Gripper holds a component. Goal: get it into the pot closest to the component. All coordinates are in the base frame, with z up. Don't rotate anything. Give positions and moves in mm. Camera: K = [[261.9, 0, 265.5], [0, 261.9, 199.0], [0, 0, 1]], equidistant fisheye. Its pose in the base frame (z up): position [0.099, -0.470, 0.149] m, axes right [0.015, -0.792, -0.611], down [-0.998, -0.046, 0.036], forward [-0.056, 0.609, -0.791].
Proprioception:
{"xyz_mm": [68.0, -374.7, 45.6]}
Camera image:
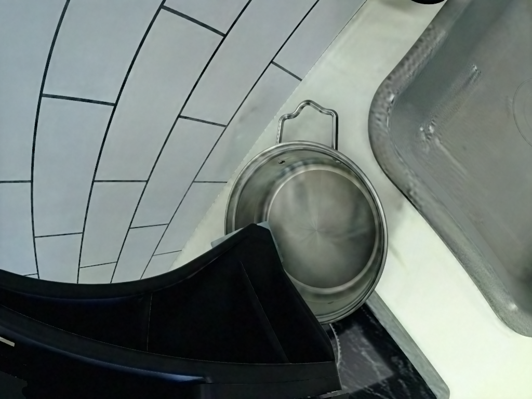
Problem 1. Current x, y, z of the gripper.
[68.0, -374.7, 45.6]
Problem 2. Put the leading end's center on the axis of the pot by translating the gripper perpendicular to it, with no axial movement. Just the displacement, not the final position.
[7.7, -18.9, 0.0]
